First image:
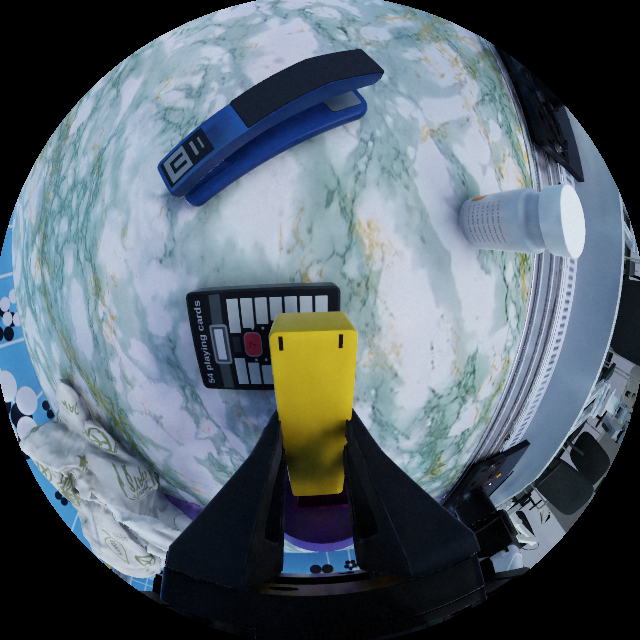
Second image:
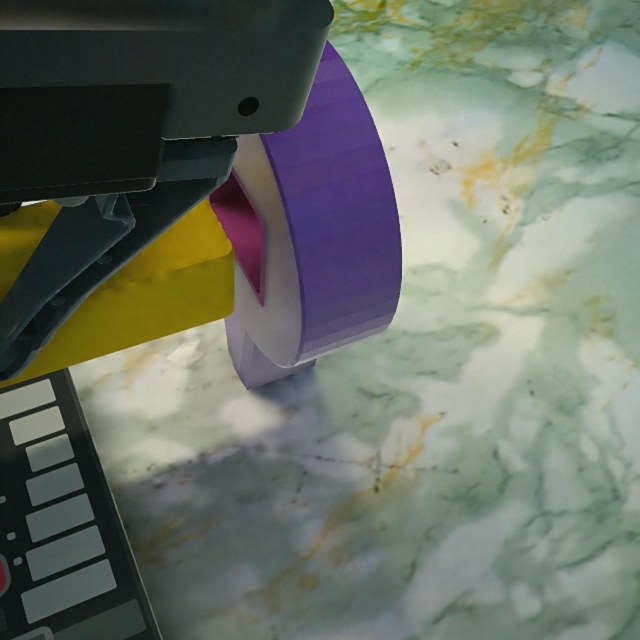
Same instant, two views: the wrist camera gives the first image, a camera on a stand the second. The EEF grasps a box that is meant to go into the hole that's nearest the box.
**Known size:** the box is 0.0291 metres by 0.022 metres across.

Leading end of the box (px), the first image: (316,481)
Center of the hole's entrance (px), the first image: (322,489)
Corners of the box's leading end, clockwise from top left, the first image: (292,468), (337,466), (342,493), (293,497)
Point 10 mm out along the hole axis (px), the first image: (322,482)
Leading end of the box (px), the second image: (214,240)
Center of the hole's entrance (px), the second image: (232,212)
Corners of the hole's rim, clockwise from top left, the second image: (205,126), (261,223), (259,297), (209,204)
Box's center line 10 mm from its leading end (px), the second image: (171,251)
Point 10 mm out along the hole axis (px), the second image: (191,224)
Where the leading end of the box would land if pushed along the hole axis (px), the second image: (239,232)
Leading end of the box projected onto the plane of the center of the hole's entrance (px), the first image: (316,486)
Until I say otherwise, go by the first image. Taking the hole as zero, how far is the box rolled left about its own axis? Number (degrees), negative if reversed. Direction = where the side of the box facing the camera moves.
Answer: -1
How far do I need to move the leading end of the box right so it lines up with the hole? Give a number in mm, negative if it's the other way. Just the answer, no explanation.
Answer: 4
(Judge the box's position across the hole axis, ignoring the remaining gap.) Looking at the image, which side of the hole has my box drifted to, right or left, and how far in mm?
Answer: Left, 4 mm
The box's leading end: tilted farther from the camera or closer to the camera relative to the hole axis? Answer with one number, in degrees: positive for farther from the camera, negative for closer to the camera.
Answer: 1
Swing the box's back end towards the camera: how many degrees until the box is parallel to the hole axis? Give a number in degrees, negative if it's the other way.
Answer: -1
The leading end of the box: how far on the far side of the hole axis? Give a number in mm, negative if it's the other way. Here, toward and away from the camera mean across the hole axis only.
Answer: 3
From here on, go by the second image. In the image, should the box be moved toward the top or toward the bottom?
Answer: Top
